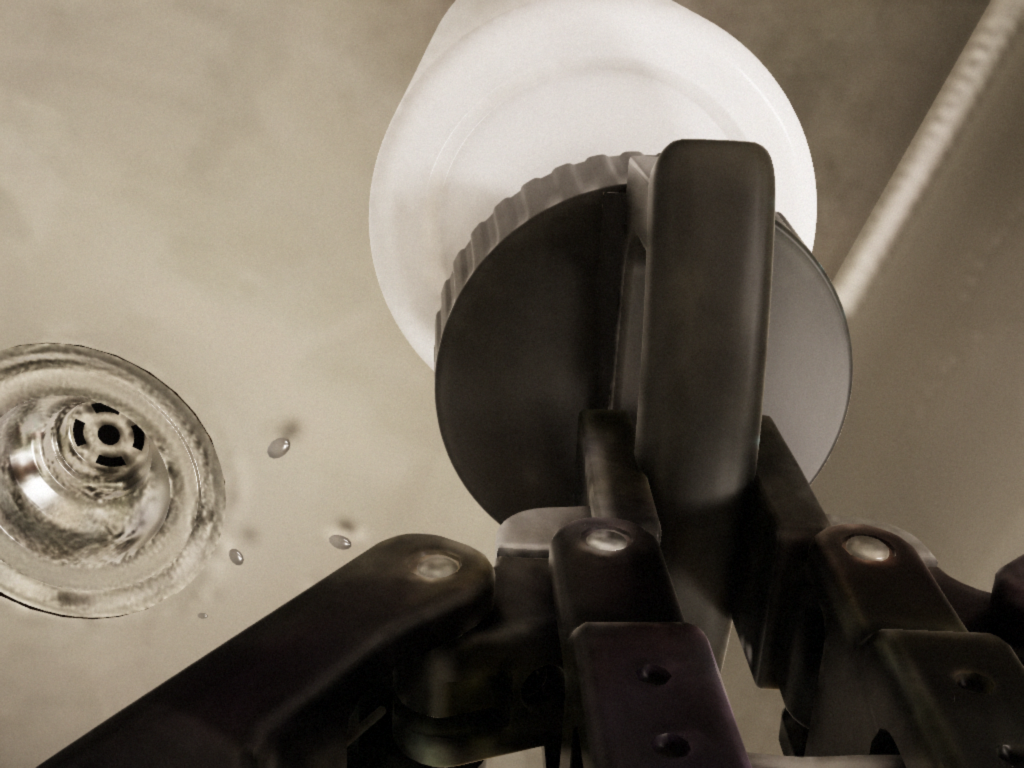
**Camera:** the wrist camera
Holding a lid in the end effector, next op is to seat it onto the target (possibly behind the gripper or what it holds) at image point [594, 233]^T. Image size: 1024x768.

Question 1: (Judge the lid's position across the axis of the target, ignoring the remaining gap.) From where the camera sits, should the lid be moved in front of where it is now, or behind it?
in front
